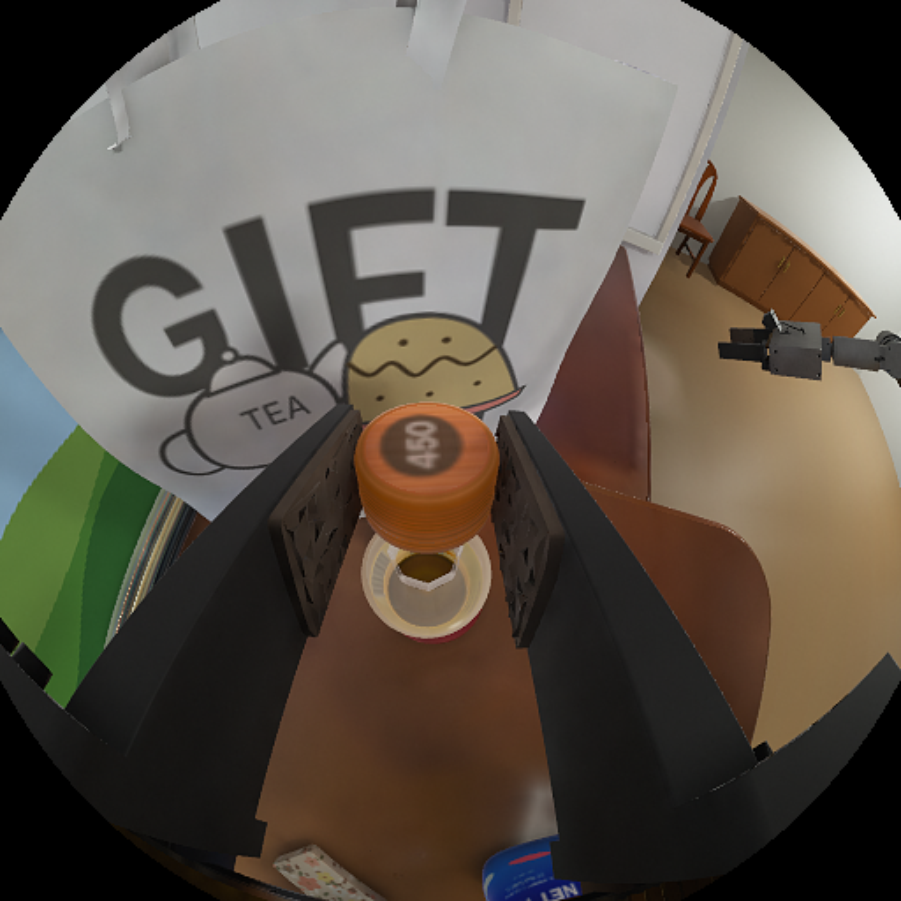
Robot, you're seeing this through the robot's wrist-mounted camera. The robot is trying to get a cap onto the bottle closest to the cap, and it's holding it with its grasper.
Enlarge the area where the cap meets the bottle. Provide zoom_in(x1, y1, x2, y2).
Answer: zoom_in(250, 390, 530, 670)
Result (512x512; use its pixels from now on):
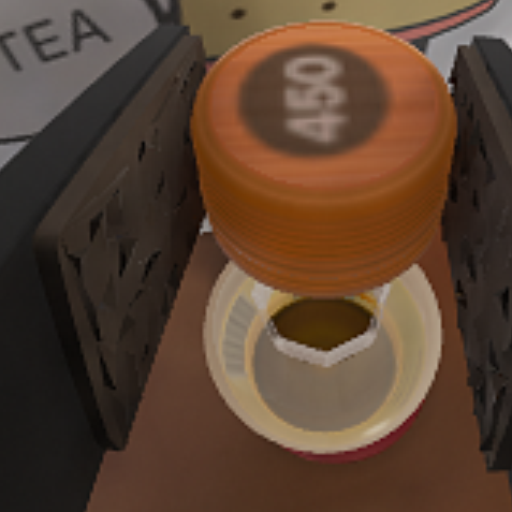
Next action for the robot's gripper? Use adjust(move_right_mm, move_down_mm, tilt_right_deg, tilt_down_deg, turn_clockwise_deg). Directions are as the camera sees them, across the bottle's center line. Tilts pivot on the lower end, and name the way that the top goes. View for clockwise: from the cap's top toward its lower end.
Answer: adjust(-0.5, 5.1, 1, 16, 0)
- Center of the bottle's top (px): x=321, y=291
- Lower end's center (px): x=324, y=194
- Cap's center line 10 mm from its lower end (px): x=324, y=147
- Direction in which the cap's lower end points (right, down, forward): [-0.05, 0.69, 0.72]
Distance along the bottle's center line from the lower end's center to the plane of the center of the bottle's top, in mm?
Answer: Can't tell exactly from nearly end-on: about 33 to 46 mm. A look from the side would settle it.
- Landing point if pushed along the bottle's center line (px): x=324, y=265
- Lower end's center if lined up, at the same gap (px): x=319, y=230
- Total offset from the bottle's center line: 5.1 mm
